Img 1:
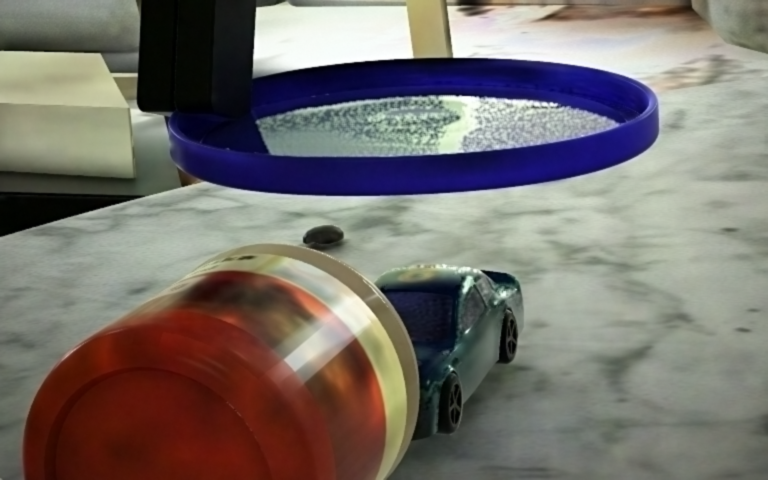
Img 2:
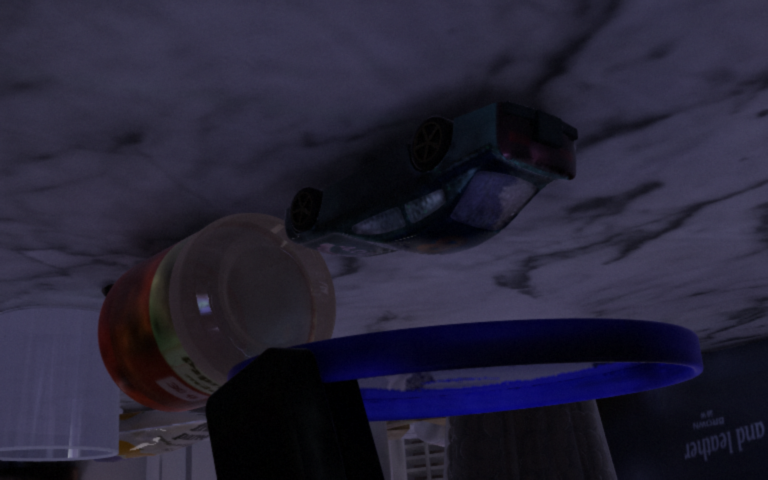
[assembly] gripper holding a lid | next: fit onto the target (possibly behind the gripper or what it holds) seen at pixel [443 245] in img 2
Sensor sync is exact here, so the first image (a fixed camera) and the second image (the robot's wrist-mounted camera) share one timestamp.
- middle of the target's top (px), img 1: (422,272)
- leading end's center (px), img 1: (414,142)
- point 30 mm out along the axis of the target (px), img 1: (413,110)
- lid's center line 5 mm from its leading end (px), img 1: (413,114)
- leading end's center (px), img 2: (457,360)
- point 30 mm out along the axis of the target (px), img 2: (456,393)
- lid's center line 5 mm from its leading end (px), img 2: (460,386)
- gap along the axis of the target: 2.39 cm
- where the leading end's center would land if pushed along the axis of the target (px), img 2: (446,242)
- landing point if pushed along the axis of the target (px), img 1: (422,270)
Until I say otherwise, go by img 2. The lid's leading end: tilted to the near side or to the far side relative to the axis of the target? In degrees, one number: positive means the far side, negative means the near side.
-2
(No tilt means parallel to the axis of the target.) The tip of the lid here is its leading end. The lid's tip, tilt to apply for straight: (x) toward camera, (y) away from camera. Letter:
y
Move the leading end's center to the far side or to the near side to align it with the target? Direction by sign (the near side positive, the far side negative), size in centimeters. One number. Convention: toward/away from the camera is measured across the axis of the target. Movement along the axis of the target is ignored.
-0.15
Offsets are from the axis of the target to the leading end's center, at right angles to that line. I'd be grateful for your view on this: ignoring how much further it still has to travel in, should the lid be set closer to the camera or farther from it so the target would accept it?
farther
